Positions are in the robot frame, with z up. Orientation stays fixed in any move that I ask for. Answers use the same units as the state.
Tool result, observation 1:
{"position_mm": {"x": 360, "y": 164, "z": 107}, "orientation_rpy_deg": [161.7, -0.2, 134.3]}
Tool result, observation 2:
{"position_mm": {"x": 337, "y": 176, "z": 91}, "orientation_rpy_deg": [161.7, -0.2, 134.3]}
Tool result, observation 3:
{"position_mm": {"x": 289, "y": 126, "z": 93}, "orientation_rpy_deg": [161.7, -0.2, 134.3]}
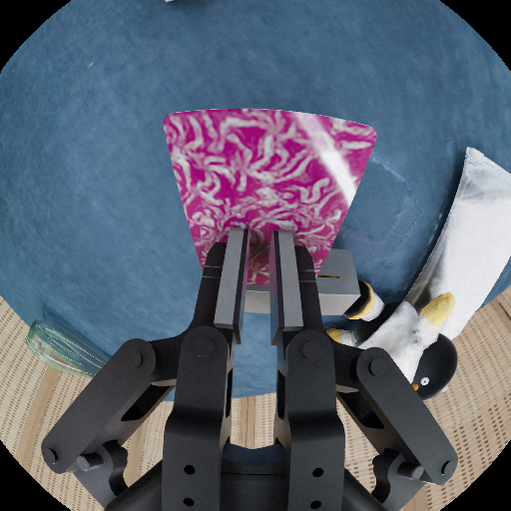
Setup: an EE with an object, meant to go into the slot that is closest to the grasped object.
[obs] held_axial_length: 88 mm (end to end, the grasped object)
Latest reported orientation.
[161.7, -0.2, 134.3]
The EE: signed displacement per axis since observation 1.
{"x": -71, "y": -38, "z": -14}
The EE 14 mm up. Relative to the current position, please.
{"x": 0, "y": 0, "z": 14}
